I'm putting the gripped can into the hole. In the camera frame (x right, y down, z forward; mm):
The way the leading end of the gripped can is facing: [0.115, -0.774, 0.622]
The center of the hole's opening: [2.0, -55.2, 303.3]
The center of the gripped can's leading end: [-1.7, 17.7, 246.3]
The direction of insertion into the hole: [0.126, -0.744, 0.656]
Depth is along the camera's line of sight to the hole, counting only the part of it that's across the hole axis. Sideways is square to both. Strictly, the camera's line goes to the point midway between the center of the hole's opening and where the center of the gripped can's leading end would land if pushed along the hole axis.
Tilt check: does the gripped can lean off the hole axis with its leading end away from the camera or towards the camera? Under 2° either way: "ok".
Towards
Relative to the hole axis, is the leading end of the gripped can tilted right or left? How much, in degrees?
Left, 1°
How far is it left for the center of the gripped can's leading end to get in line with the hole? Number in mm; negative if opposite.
9
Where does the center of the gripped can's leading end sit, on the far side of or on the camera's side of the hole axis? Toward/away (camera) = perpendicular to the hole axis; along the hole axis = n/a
Far side
